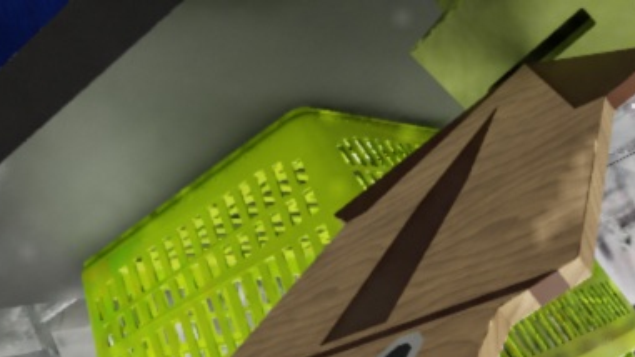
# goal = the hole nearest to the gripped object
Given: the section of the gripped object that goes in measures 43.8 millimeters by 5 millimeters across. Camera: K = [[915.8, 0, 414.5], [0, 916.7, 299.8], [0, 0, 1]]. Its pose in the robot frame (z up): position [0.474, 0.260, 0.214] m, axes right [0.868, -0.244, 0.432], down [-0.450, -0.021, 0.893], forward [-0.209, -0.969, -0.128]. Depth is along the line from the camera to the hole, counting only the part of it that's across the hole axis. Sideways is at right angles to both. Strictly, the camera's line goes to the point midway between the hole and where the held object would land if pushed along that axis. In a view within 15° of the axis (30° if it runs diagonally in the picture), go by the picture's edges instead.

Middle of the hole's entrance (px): (538, 58)
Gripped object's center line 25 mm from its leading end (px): (503, 111)
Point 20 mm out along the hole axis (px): (518, 89)
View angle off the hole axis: 32 degrees
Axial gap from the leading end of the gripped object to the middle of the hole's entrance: 2.2 mm
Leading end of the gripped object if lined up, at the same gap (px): (536, 62)
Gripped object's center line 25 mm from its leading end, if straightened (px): (503, 109)
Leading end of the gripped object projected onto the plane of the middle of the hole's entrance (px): (530, 67)
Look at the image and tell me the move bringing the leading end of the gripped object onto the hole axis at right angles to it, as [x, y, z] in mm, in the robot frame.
[3.2, 2.4, -0.4]
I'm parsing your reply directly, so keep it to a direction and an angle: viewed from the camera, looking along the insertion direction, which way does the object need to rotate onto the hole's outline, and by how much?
counterclockwise 10°
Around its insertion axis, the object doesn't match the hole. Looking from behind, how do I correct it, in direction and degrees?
Counter-clockwise by 10°
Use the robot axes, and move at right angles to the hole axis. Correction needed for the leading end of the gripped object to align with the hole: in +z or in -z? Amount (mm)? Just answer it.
0.4 mm -z
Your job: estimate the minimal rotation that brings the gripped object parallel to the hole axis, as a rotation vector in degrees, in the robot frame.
[-1, 0, -1]
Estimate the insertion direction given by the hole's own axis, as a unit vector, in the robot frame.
[0.49, -0.73, -0.49]
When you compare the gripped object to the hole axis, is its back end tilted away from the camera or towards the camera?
Away
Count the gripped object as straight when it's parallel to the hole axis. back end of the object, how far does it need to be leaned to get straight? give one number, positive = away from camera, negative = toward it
-2°
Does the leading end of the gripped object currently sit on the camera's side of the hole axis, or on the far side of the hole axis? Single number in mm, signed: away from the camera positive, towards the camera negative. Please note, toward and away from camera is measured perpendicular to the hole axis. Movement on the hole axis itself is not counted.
4.0
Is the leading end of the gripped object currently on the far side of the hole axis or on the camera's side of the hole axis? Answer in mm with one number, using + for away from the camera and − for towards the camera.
4.0
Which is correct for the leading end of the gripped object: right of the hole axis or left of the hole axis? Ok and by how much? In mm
0.5 mm left
